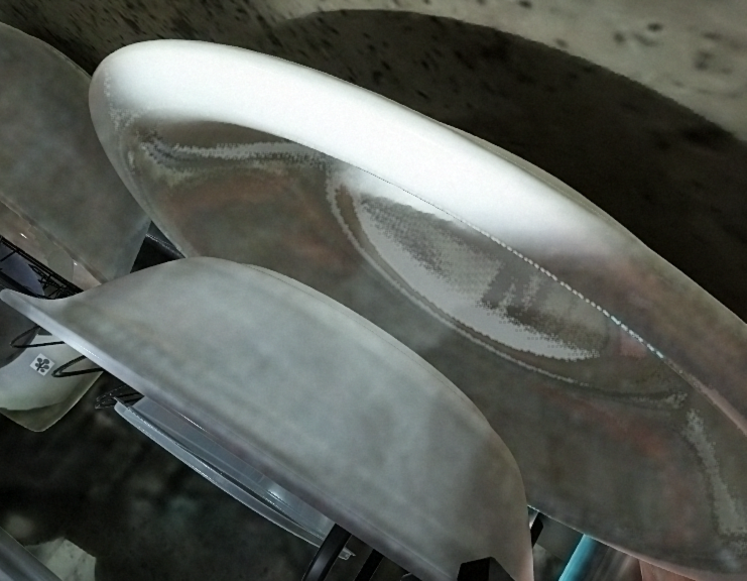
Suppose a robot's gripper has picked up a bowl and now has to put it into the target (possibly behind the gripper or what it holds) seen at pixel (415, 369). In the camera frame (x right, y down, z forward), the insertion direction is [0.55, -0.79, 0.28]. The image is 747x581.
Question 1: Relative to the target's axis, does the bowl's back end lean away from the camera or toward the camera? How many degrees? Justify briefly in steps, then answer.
If it were straight, the bowl would be seen about 78° from end-on
It's seen about 79° from end-on
Its back end leans 79 - 78 = 1° away from the camera, so its leading end points toward the camera
Answer: away, 1°
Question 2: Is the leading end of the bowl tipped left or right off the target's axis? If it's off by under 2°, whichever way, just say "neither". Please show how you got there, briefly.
Leading end at (357, 356)
30 mm back along its center line: (303, 439)
If it were straight, that would be at (302, 438)
The difference has a component of 1.4 px right
At about 3.37 px/mm, that's 1.4 / 3.37 = 0.4 mm
Its back end leans asin(0.4 / 30) = 1° that way, so its leading end points left
Answer: neither
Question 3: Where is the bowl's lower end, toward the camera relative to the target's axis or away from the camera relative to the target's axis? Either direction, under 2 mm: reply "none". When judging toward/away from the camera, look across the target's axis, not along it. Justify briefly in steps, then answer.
Leading end at (357, 356), target at (415, 369)
Gap along the axis ≈ 2.2 mm
Pushed straight in, it lands at (361, 350)
Its miss has a component of 14.6 px away from the camera
Scale that way ≈ 0.74 px/mm
Offset = 14.6 / 0.74 = 19.7 mm
Answer: away
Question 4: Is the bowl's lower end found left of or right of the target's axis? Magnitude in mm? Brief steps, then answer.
Leading end at (357, 356), target at (415, 369)
Gap along the axis ≈ 2.2 mm
Pushed straight in, it lands at (361, 350)
Its miss has a component of 55.3 px left
Scale that way ≈ 3.4 px/mm
Offset = 55.3 / 3.4 = 16.3 mm
Answer: left, 16.3 mm
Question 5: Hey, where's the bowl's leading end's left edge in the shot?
(228, 272)
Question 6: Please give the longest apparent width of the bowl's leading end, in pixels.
319 px
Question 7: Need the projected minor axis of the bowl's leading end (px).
63 px
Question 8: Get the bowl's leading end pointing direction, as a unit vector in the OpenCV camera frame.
[0.54, -0.80, 0.27]
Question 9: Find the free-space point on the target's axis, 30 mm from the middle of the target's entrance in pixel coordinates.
(357, 460)
